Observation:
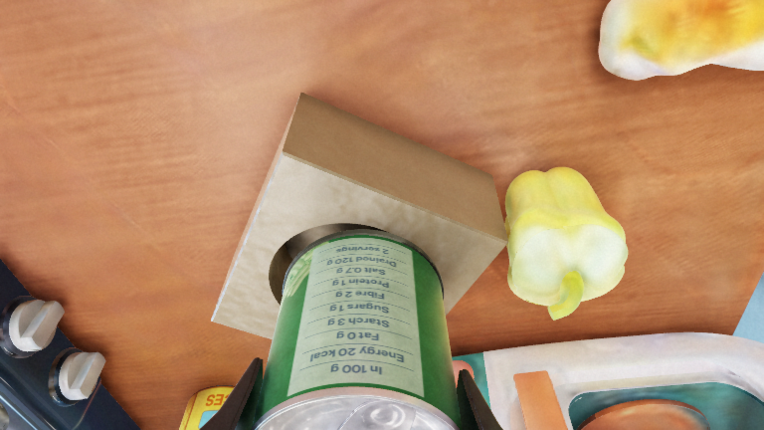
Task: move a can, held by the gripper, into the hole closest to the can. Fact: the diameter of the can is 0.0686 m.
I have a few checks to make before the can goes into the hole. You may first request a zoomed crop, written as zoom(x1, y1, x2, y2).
zoom(240, 100, 570, 430)
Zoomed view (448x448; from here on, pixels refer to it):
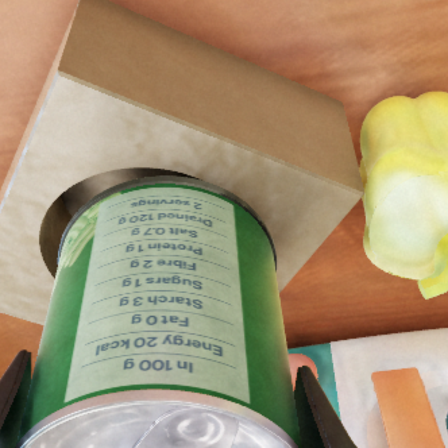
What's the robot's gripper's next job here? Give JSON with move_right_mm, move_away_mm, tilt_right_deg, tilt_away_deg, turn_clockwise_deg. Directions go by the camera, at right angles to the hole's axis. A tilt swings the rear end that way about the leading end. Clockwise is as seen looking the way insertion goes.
{"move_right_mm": -6.5, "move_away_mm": 0.2, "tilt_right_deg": -1, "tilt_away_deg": 6, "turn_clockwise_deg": 0}
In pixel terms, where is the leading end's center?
(167, 264)
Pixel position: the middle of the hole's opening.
(148, 251)
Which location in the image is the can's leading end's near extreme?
(176, 175)
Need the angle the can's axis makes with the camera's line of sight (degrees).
41°
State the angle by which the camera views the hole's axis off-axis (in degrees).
47°
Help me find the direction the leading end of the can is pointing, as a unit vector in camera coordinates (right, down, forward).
[0.00, -0.54, 0.84]
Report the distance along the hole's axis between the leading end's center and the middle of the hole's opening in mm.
5.3 mm
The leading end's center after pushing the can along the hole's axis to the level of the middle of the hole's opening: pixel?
(168, 252)
